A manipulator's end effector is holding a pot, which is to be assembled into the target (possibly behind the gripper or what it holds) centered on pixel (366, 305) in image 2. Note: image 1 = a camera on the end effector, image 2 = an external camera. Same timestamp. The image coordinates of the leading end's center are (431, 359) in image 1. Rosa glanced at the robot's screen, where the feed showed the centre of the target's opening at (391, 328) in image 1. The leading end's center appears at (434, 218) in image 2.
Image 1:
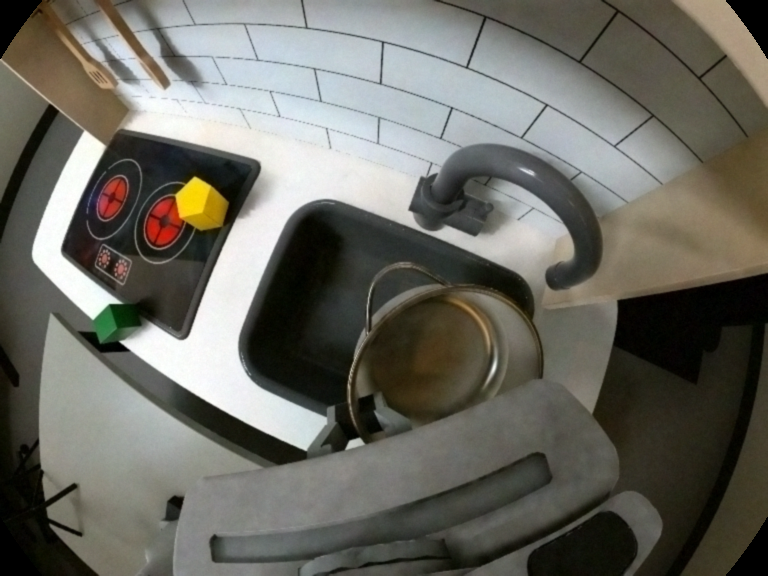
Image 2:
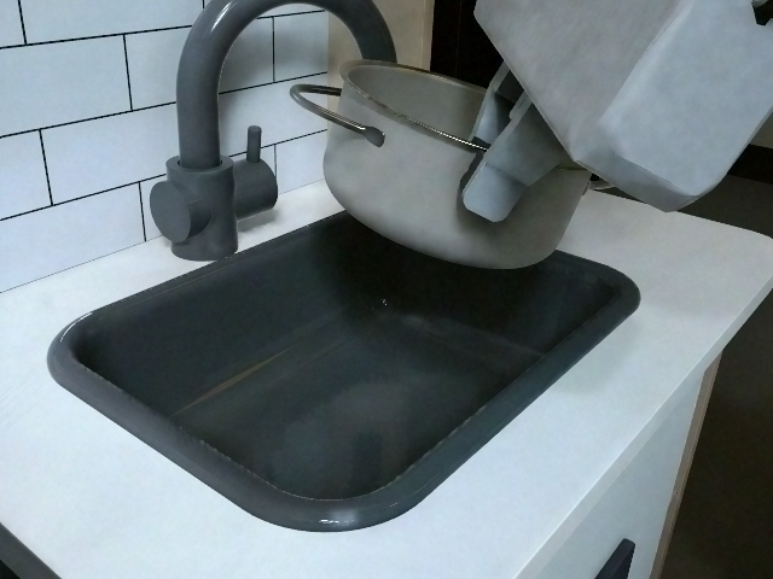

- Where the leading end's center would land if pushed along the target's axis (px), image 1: (422, 355)
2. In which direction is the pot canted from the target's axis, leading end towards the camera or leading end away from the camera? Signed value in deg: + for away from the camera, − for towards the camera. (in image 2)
-1
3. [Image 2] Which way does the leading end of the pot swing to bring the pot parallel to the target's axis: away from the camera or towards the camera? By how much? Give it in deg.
Away, 1°
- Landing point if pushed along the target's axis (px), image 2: (429, 288)
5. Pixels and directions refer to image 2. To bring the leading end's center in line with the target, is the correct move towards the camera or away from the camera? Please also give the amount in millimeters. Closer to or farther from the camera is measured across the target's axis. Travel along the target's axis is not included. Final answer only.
Towards, 19.8 mm
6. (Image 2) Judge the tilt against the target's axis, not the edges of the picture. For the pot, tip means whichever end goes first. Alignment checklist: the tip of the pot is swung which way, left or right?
left
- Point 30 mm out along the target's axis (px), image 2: (368, 245)
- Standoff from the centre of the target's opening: 36.3 mm
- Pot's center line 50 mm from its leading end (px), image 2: (472, 115)
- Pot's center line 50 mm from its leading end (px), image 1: (454, 388)
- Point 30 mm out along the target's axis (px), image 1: (393, 328)
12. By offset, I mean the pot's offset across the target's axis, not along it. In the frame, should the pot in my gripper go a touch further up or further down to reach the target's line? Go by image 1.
up
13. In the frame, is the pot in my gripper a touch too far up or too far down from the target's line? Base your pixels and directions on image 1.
down
